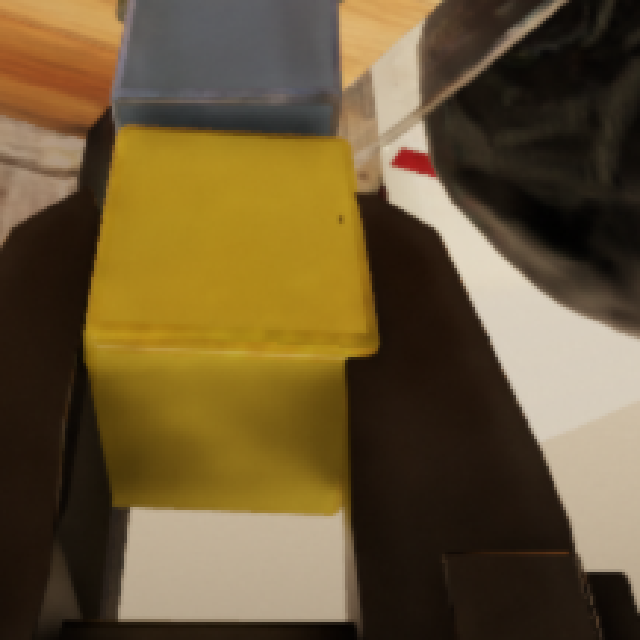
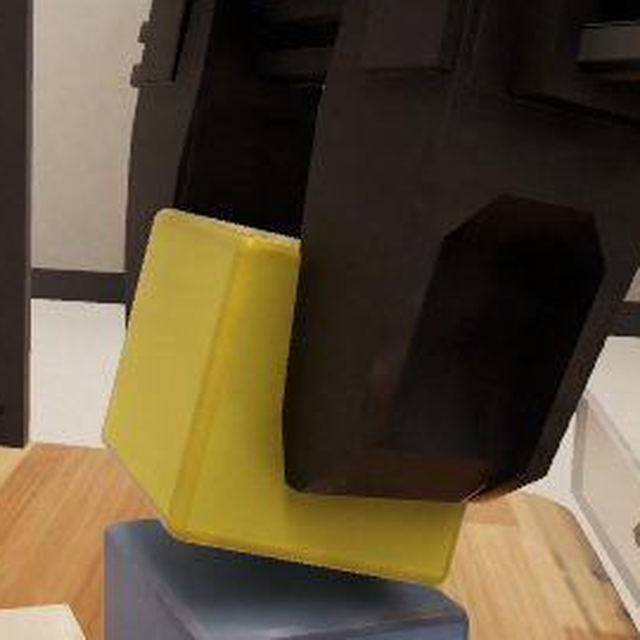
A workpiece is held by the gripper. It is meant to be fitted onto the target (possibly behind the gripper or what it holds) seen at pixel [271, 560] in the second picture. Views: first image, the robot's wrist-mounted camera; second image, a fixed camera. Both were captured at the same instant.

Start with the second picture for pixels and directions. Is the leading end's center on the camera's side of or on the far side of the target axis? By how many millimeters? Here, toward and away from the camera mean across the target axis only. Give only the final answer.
camera's side, 0.7 mm
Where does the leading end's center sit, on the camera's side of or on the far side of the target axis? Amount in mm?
camera's side, 0.7 mm
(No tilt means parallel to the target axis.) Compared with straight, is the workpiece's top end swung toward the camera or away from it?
The top end is swung away from the camera.
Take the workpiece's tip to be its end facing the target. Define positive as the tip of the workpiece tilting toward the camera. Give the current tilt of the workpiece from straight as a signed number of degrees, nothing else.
6
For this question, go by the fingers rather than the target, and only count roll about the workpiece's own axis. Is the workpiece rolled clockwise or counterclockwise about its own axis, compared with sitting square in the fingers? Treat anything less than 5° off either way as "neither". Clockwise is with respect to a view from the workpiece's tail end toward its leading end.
clockwise
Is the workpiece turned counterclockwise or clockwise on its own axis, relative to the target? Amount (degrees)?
clockwise, 5°
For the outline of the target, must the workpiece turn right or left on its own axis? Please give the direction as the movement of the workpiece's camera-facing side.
right
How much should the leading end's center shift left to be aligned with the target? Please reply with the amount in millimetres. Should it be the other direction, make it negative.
-1.9
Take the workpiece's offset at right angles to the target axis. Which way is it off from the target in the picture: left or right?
Left
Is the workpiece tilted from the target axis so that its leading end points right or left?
left
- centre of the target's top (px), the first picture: [227, 161]
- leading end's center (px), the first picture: [226, 209]
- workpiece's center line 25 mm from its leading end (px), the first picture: [226, 397]
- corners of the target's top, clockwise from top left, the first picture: [107, 99], [345, 97], [330, 214], [127, 216]
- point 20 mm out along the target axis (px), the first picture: [228, 316]
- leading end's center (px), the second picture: [254, 511]
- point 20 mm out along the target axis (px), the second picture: [278, 380]
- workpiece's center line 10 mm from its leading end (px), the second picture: [278, 422]
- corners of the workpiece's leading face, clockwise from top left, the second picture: [95, 443], [320, 487], [450, 594], [166, 542]
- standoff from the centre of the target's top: 5.6 mm
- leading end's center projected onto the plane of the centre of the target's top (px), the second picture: [253, 561]
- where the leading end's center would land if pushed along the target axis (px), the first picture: [226, 169]
